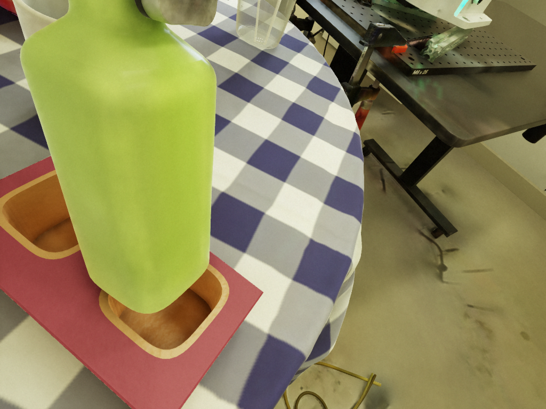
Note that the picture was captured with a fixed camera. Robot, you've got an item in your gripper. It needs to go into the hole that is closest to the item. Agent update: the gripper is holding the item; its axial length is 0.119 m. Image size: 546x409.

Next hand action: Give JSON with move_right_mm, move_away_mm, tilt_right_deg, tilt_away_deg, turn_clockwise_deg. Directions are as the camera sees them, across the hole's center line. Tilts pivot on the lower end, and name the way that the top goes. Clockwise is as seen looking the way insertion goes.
{"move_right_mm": 6.5, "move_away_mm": -7.6, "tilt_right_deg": 3, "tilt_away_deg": -15, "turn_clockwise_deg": 0}
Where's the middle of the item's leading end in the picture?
(152, 267)
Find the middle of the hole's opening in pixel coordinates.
(168, 292)
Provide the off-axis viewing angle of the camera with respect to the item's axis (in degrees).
40°
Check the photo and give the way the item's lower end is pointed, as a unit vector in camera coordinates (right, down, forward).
[-0.17, 0.78, 0.61]
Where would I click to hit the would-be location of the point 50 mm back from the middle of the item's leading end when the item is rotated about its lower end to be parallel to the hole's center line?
(148, 196)
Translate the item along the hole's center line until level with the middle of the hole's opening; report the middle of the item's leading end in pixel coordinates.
(153, 277)
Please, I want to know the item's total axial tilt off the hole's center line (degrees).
15°
